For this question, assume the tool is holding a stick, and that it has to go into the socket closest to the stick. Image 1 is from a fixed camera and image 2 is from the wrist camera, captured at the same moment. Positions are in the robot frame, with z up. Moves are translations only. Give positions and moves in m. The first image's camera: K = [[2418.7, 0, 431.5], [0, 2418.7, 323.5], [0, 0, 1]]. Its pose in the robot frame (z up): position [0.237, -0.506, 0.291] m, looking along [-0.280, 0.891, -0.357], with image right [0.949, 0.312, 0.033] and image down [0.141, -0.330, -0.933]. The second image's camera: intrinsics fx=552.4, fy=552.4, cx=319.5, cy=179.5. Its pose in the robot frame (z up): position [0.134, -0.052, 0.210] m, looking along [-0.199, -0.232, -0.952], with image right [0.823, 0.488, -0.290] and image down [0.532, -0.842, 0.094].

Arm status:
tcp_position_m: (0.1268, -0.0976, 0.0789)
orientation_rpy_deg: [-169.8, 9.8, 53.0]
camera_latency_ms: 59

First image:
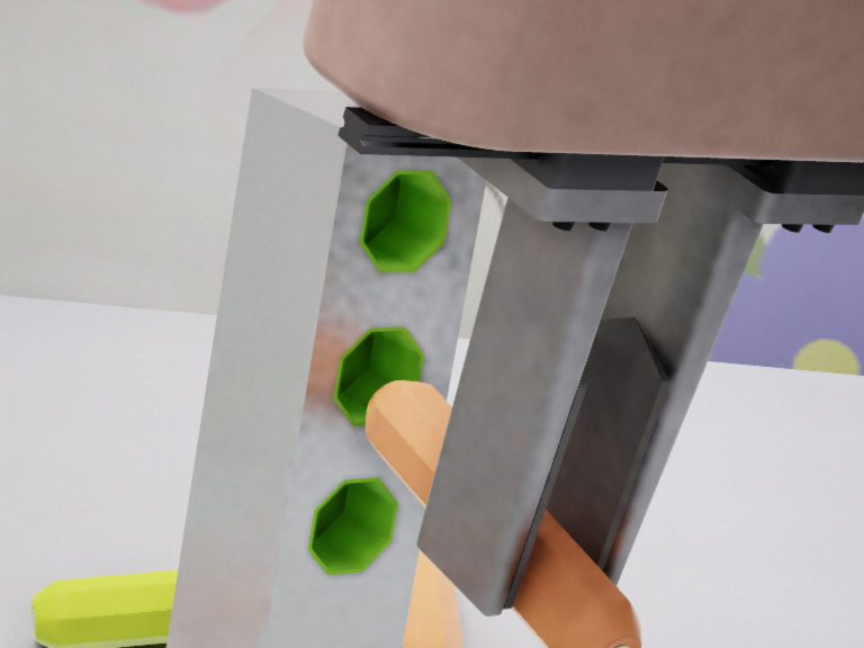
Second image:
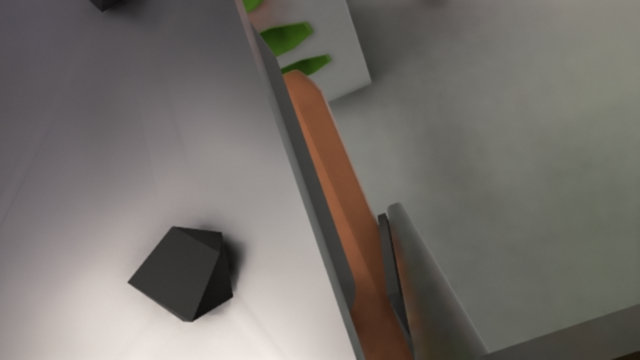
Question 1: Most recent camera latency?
59 ms

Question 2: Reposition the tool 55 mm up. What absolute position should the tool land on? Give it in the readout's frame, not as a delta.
(0.1268, -0.0976, 0.1339)
